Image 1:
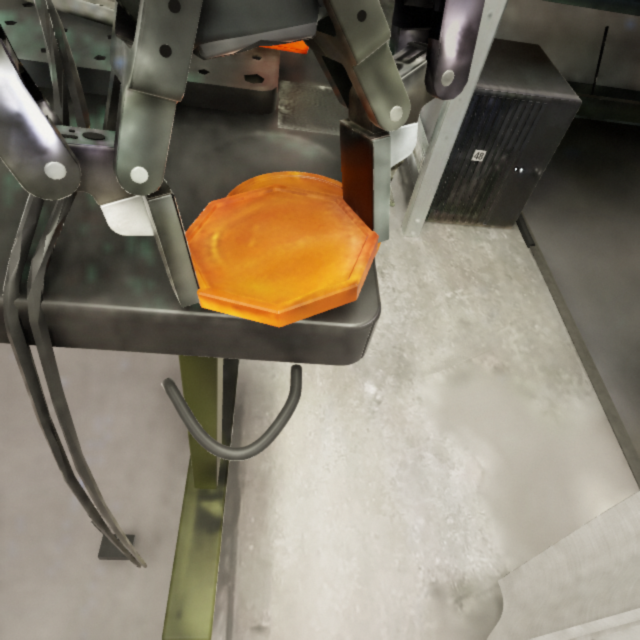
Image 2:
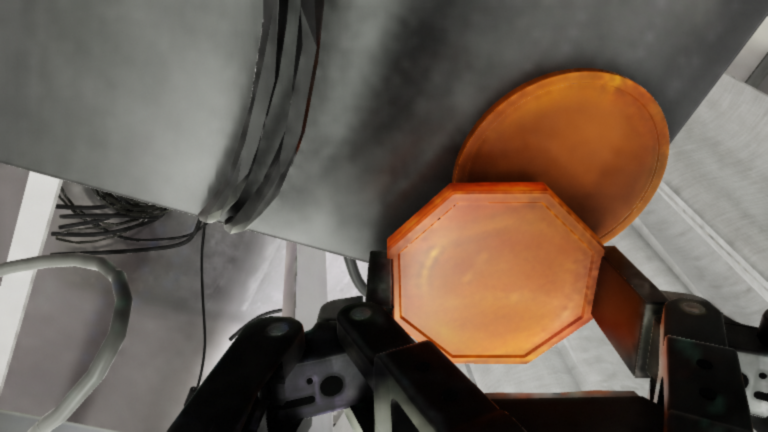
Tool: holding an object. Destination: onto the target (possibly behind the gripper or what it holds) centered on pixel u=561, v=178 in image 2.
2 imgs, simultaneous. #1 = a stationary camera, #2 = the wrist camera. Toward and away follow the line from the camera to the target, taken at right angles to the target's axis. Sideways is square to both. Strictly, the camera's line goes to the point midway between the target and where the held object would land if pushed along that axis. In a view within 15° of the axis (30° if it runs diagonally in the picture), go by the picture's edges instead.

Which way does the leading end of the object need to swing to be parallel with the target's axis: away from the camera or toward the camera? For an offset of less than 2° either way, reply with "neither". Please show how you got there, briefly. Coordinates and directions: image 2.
If it were straight, the object would be seen about 43° from end-on
It's seen about 36° from end-on
Its tail end leans 43 - 36 = 7° toward the camera, so its leading end points away from the camera
Answer: toward
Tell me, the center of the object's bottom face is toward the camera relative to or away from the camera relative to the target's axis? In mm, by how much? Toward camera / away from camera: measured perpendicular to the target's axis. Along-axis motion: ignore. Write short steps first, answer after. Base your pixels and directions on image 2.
Image 2: leading end at [489, 273], target at [561, 178]
Image 1: leading end at [278, 255], target at [302, 218]
Let g be the gap along the axis, d the offset away from image 2's camera, and s the offset to the right in image 2
s ≈ -33.5 mm
In image 2 it looks 10.0 mm out along the axis: 0.62 g + 0.78 d + 0.12 s = 10.0
In image 1 it looks -13.6 mm out along the axis: 0.79 g - 0.29 d + 0.55 s = -13.6
Solving: g = 9.8 mm, d = 10.2 mm
Answer: away, 10.2 mm
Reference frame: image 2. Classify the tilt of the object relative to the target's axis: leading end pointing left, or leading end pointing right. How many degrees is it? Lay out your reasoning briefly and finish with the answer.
Leading end at [489, 273]
10 mm back along its center line: [495, 292]
If it were straight, that would be at [499, 294]
The difference has a component of 2.1 px left
At about 3.37 px/mm, that's 2.1 / 3.37 = 0.6 mm
Its tail end leans asin(0.6 / 10) = 3° that way, so its leading end points right
Answer: right, 3°
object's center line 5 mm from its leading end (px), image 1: [277, 243]
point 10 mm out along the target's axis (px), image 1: [305, 198]
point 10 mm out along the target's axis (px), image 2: [575, 195]
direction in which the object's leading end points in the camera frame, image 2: [0.01, -0.47, 0.88]
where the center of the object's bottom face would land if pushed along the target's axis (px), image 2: [481, 254]
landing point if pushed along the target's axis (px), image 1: [276, 274]
